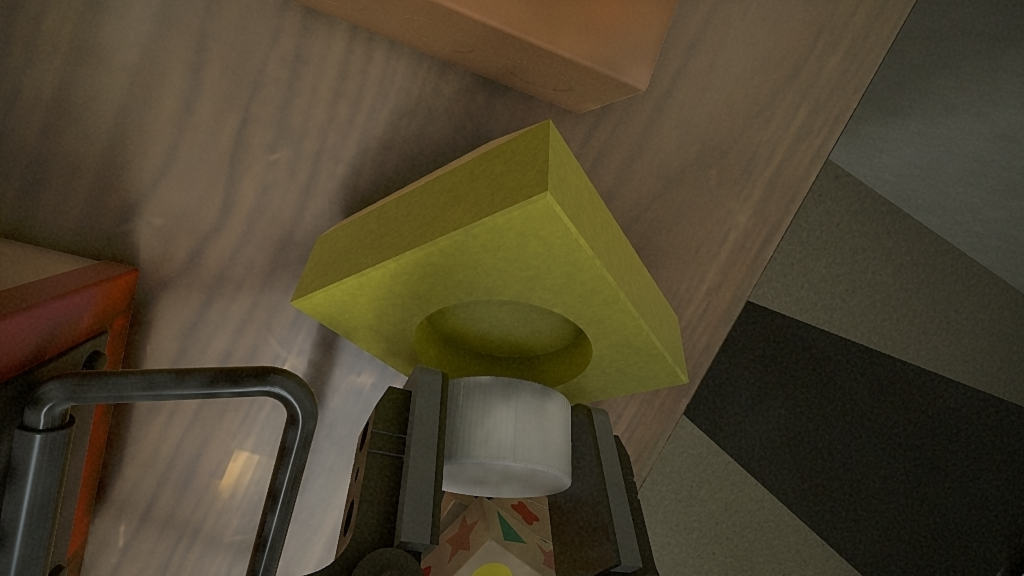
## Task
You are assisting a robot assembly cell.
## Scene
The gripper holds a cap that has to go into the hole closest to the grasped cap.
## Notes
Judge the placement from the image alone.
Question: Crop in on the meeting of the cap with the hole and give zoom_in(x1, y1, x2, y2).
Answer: zoom_in(380, 200, 680, 500)
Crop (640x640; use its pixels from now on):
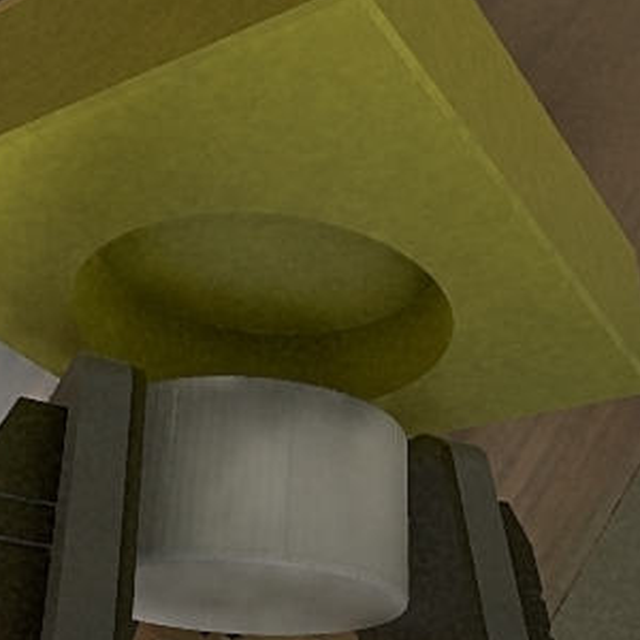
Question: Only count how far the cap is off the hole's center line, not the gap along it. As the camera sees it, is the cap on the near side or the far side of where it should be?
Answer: the far side
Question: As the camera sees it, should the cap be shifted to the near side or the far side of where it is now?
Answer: the near side
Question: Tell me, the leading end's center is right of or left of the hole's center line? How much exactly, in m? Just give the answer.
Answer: 0.0001 m left
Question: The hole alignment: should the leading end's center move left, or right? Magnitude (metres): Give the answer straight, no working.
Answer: 0.0001 m right
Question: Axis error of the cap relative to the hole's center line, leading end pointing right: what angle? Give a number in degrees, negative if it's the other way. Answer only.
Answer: -1.1
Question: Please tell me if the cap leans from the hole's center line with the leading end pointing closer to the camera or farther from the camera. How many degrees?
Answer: 4.5° closer
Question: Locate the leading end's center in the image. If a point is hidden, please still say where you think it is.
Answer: (249, 437)
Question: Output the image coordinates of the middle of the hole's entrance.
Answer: (260, 325)
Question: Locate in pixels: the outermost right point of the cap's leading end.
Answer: (405, 448)
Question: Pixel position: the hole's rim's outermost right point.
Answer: (450, 342)
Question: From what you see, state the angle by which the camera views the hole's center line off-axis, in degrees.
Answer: 60.0
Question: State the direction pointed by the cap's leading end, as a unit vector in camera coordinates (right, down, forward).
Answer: [0.05, -0.84, 0.55]
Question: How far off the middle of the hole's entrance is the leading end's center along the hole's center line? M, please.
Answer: 0.0075 m
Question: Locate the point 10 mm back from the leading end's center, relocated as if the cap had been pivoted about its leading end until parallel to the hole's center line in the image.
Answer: (242, 521)
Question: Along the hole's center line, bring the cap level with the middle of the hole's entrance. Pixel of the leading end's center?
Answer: (254, 379)
